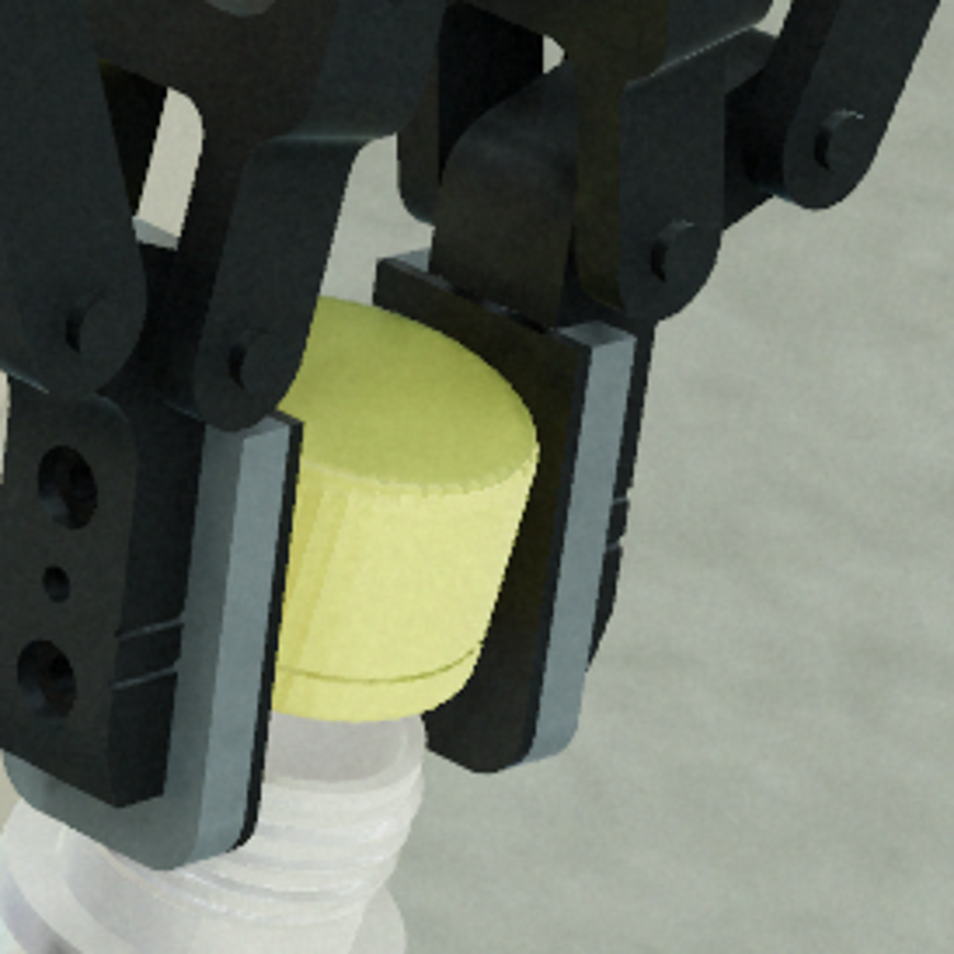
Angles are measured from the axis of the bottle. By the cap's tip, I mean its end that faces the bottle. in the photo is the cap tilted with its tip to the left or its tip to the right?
right

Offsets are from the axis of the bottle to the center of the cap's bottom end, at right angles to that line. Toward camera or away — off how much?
1.0 mm away from the camera.

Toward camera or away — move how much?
1.0 mm toward the camera.

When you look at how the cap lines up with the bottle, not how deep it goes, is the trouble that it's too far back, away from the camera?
Yes

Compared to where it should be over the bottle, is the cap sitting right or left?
left
